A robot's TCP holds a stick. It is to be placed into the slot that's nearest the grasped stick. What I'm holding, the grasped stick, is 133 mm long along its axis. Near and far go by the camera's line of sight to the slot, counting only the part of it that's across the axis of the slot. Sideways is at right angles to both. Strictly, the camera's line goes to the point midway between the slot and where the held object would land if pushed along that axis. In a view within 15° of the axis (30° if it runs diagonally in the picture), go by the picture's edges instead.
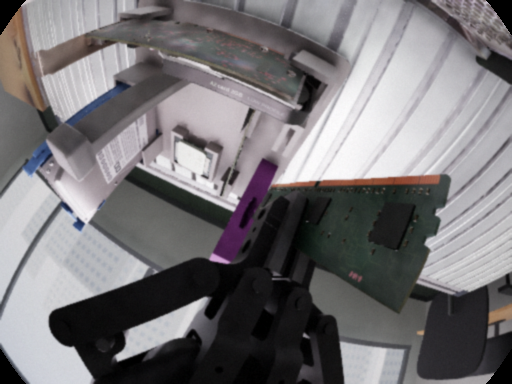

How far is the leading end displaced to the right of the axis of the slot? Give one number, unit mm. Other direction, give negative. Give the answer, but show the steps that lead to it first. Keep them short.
Leading end at (262, 201), slot at (248, 212)
Gap along the axis ≈ 26.9 mm
Pushed straight in, it lands at (252, 216)
Its miss has a component of 4.9 px to the right
Scale that way ≈ 1.14 px/mm
Offset = 4.9 / 1.14 = 4.3 mm
Answer: 4.3
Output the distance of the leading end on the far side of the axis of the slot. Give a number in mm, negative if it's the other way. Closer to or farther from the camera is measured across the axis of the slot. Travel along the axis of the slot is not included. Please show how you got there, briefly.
Leading end at (262, 201), slot at (248, 212)
Gap along the axis ≈ 26.9 mm
Pushed straight in, it lands at (252, 216)
Its miss has a component of 1.8 px nearer to the camera
Scale that way ≈ 0.97 px/mm
Offset = 1.8 / 0.97 = 1.9 mm
Answer: -1.9
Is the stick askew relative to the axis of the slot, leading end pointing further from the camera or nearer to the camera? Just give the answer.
Further
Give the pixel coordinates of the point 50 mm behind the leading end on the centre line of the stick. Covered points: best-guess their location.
(285, 206)
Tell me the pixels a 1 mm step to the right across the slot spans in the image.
1.1
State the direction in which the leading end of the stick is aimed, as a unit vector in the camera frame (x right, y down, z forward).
[-0.22, -0.01, 0.98]
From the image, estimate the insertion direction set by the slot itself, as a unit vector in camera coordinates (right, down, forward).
[-0.31, 0.52, 0.79]
